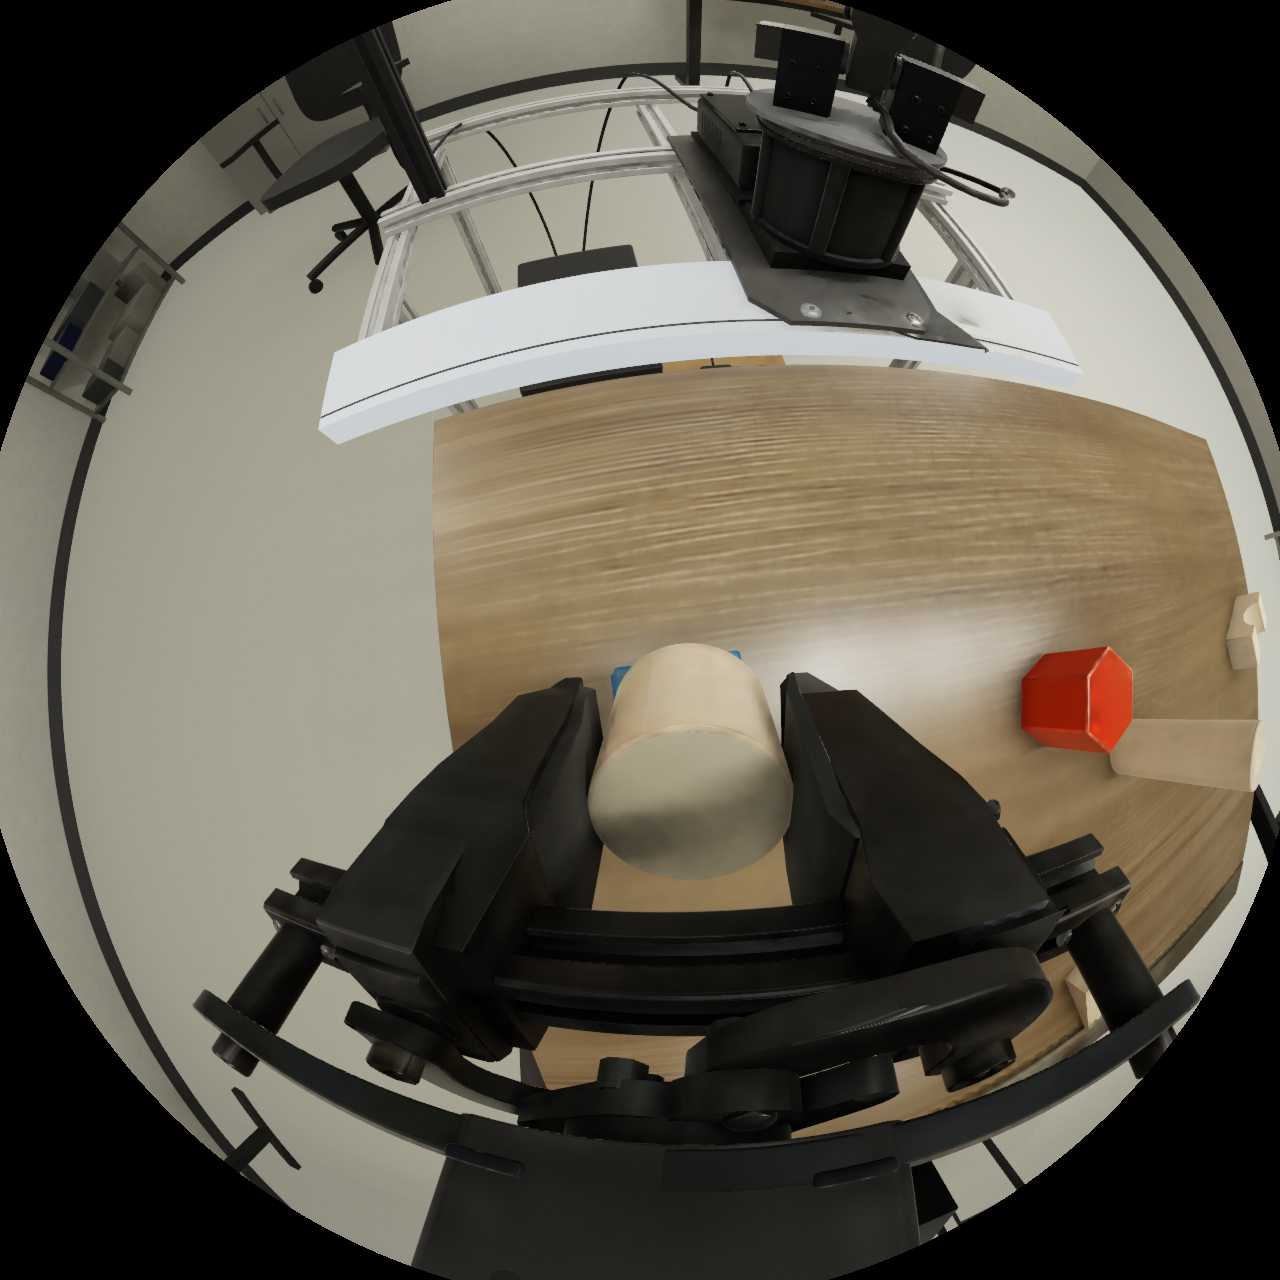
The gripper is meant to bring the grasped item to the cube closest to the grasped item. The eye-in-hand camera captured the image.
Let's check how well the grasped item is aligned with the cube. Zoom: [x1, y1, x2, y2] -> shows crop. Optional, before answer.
[500, 570, 830, 900]
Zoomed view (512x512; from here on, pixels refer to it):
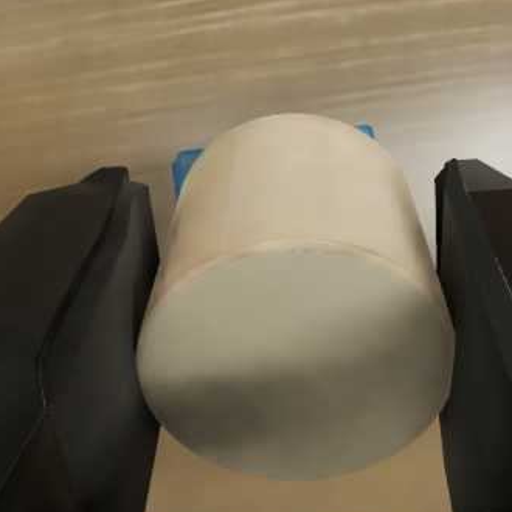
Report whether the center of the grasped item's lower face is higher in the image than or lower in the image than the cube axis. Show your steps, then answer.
Leading end at (295, 222), cube at (287, 235)
Gap along the axis ≈ 12.8 mm
Pushed straight on, it lands at (289, 216)
Its miss has a component of 18.4 px up in the image
Scale that way ≈ 7.03 px/mm
Offset = 18.4 / 7.03 = 2.6 mm
Final answer: Higher
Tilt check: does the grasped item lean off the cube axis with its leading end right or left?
Right
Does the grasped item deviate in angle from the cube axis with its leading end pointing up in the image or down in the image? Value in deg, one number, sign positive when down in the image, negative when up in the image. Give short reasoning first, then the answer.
Leading end at (295, 222)
20 mm back along its center line: (295, 320)
If it were straight, that would be at (309, 235)
The difference has a component of 88.4 px down in the image
At about 10.09 px/mm, that's 88.4 / 10.09 = 8.8 mm
Its rear end leans asin(8.8 / 20) = 26° that way, so its leading end points up in the image
Final answer: -26
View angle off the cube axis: 6°
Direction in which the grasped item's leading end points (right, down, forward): [0.10, -0.35, 0.93]
